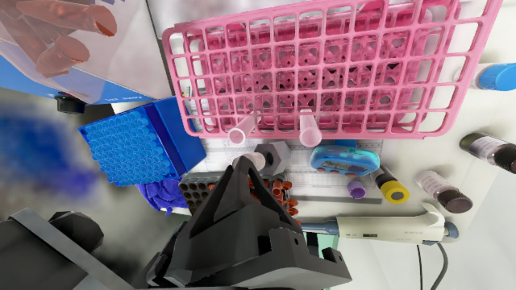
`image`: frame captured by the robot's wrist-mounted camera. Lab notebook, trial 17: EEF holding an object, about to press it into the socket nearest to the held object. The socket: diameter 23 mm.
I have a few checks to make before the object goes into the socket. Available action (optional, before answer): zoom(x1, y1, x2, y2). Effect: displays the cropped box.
zoom(230, 100, 330, 200)
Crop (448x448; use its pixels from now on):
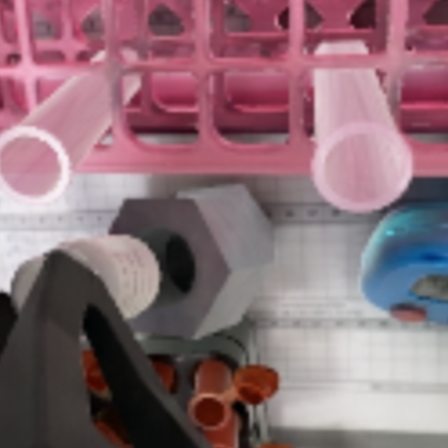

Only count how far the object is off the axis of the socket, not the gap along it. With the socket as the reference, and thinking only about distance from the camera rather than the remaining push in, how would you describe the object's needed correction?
Closer to the camera
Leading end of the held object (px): (124, 275)
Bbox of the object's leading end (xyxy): [90, 235, 161, 315]
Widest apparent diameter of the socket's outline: 82 px
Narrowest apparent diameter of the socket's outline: 71 px
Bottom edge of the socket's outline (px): (166, 307)
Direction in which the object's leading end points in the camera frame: [0.45, 0.00, 0.89]
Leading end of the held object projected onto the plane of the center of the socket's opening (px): (147, 270)
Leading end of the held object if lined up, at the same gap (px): (136, 271)
